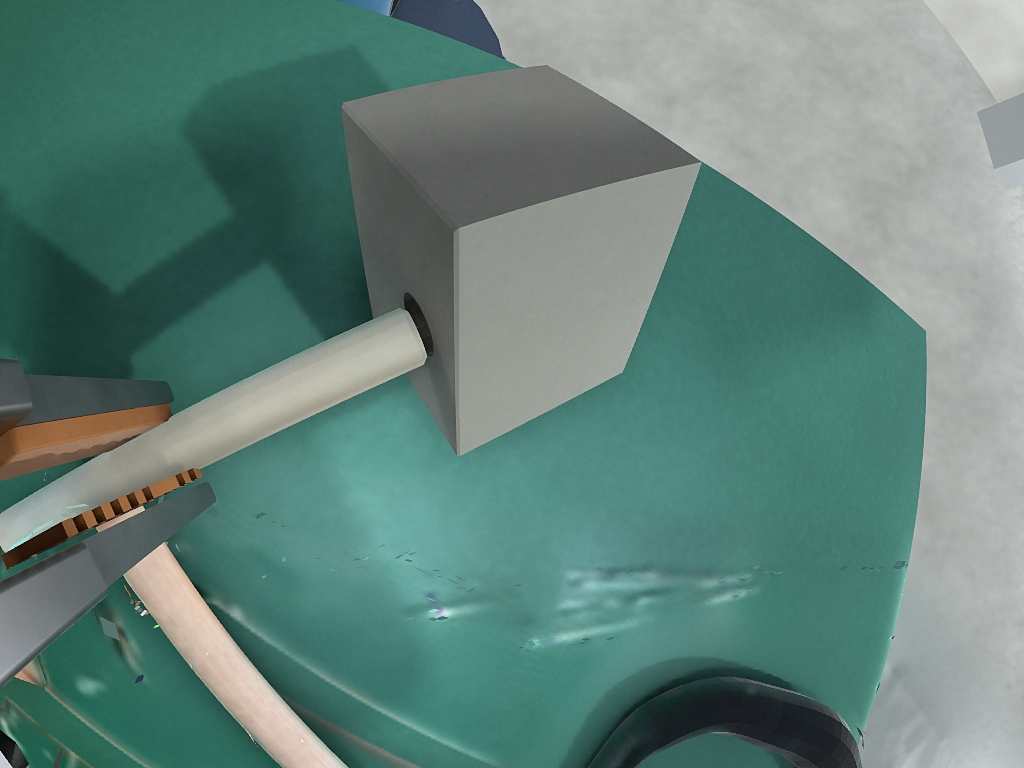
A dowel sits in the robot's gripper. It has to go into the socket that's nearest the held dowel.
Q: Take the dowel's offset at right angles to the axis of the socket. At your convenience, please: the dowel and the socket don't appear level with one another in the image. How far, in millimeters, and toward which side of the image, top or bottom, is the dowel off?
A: Toward the bottom, 1 mm
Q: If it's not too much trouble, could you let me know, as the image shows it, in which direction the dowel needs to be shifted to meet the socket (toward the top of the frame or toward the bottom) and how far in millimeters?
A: Toward the top of the frame, 1 mm
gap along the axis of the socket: 2 mm
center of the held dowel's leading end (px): (416, 333)
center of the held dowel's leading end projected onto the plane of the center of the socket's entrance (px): (424, 330)
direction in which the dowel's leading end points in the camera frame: [0.89, -0.41, 0.21]
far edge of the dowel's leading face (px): (414, 334)
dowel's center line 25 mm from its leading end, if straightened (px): (281, 392)
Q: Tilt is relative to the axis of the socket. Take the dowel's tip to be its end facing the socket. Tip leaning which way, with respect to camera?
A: Toward the camera.
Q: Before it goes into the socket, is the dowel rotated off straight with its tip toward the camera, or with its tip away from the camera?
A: It's rotated with its tip toward the camera.
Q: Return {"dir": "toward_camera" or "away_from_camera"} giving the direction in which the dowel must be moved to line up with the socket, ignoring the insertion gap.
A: {"dir": "away_from_camera"}
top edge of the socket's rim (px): (406, 294)
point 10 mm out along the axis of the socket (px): (366, 346)
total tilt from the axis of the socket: 9°
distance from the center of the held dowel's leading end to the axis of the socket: 3 mm
